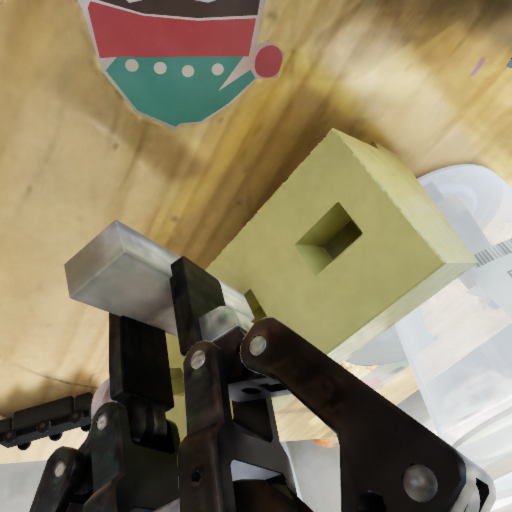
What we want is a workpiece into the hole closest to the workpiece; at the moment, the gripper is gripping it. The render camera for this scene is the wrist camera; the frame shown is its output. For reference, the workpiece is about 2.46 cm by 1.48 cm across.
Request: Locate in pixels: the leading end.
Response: (227, 321)
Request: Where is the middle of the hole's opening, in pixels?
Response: (241, 320)
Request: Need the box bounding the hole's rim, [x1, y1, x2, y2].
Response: [217, 288, 268, 351]
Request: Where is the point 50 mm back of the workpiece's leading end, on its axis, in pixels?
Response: (148, 284)
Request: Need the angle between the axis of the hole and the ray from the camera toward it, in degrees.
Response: 41°
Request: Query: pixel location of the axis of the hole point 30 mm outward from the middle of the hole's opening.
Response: (192, 328)
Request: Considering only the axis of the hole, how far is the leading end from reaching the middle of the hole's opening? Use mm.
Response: 7 mm
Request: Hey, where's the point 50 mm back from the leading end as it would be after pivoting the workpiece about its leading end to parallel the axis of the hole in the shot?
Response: (132, 336)
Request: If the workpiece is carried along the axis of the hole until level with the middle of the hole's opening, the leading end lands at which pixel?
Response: (237, 319)
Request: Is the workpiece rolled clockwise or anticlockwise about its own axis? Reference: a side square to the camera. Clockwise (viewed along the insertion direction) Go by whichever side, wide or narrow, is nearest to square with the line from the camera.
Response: clockwise
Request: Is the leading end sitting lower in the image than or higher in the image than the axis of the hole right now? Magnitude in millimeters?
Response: higher, 1 mm
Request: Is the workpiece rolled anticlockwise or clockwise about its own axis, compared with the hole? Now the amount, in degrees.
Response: anticlockwise, 2°
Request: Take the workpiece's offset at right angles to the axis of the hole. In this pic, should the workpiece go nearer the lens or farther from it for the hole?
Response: Nearer
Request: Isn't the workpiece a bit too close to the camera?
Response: No
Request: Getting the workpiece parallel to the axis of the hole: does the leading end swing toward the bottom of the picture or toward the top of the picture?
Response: up
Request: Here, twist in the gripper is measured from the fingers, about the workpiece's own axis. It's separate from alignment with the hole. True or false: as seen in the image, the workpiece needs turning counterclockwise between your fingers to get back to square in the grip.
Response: False
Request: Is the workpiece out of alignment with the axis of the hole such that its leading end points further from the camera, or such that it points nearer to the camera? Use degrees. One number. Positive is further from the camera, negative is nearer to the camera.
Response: 10
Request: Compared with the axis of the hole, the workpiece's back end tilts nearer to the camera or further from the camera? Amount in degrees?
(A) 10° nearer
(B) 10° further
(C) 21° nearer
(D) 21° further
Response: A
